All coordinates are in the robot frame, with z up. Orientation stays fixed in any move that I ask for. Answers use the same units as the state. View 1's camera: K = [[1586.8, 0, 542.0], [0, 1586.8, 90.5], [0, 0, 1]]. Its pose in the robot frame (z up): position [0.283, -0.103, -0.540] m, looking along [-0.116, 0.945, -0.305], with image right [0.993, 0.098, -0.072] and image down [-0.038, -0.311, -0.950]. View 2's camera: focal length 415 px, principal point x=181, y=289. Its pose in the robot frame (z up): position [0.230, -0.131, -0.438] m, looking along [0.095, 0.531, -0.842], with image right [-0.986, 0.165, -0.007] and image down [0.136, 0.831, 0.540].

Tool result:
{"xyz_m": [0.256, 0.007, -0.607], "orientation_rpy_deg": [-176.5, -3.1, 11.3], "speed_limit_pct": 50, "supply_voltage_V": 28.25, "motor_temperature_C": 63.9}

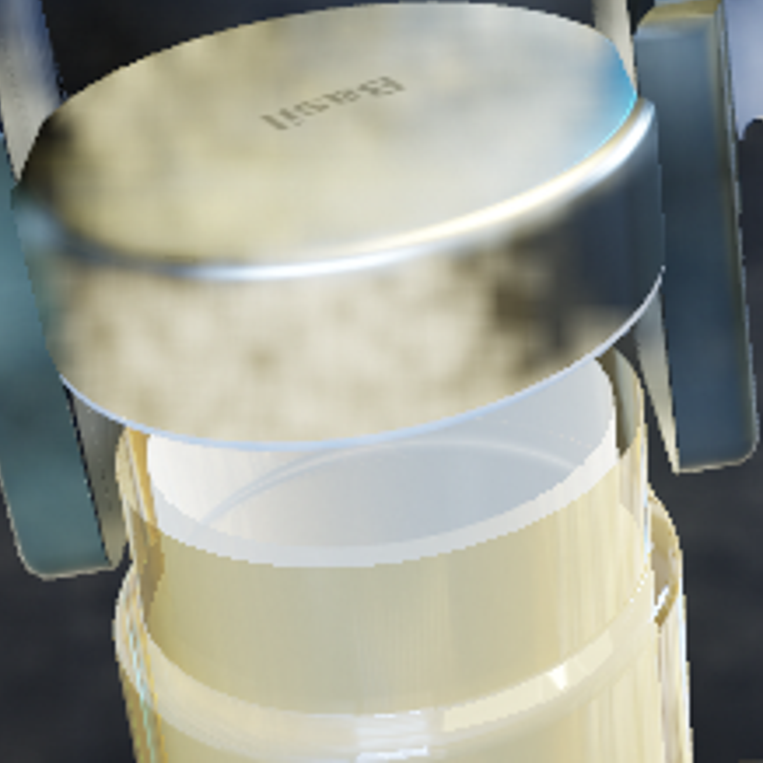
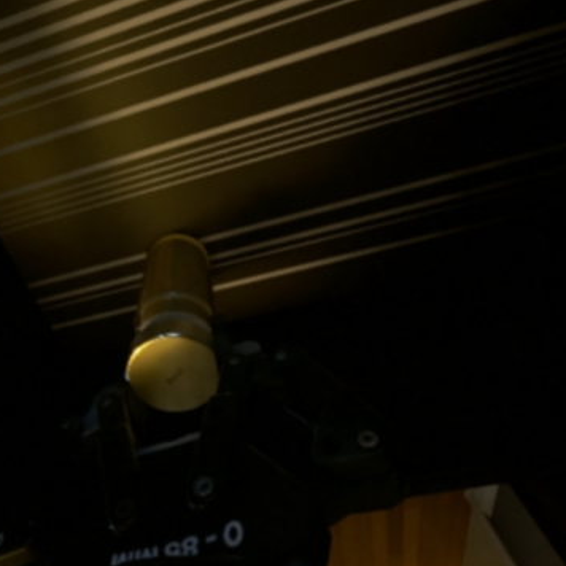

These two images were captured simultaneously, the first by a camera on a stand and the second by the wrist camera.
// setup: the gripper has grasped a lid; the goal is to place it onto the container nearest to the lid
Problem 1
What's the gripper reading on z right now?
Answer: -0.607 m
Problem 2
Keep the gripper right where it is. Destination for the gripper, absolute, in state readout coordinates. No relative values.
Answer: [0.256, 0.007, -0.607]
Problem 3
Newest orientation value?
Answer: [-176.5, -3.1, 11.3]
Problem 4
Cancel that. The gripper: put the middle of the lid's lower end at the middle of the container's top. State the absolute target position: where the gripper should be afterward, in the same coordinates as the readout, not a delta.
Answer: [0.256, 0.007, -0.630]
